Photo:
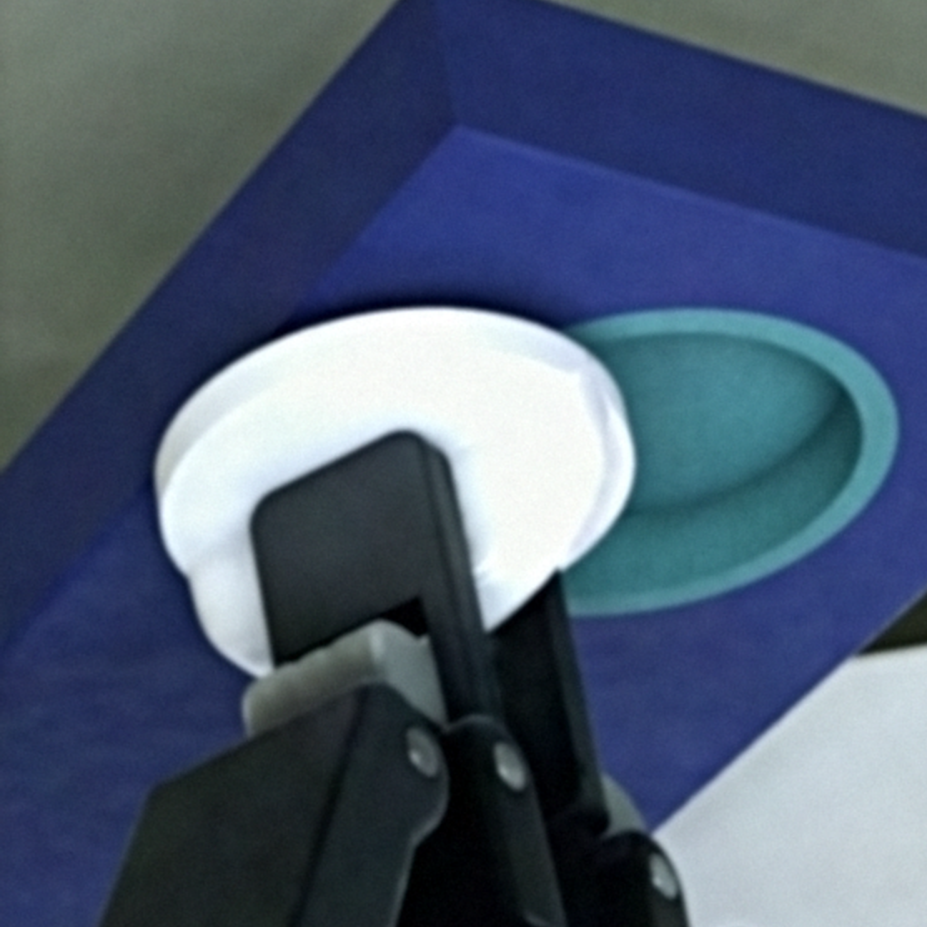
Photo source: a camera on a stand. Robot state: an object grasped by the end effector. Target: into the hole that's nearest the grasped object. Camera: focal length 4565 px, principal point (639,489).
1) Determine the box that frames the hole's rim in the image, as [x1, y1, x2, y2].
[409, 332, 861, 596]
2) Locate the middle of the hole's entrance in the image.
(637,469)
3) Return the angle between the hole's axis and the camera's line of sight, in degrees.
56°
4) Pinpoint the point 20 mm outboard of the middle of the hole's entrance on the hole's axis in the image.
(666,617)
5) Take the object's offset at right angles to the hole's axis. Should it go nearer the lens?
No
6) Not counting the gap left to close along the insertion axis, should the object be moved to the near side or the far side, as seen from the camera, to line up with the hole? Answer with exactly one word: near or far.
far
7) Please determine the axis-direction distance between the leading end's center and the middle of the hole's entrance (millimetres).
10 mm
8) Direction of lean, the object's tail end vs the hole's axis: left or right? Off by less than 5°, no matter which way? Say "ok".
ok
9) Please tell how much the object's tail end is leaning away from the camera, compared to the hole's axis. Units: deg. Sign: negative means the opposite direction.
-1
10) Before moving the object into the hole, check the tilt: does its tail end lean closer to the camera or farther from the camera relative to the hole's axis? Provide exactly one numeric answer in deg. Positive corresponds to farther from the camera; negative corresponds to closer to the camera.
-1
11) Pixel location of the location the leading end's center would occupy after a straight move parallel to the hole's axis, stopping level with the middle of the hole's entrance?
(380,378)
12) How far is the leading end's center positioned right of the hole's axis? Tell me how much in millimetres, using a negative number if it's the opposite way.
-26
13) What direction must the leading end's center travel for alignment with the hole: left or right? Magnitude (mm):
Right, 26 mm
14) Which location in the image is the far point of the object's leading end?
(419,582)
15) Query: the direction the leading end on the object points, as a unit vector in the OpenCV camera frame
[-0.17, -0.81, 0.56]
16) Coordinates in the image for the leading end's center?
(392,455)
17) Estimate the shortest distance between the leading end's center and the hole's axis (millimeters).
37 mm
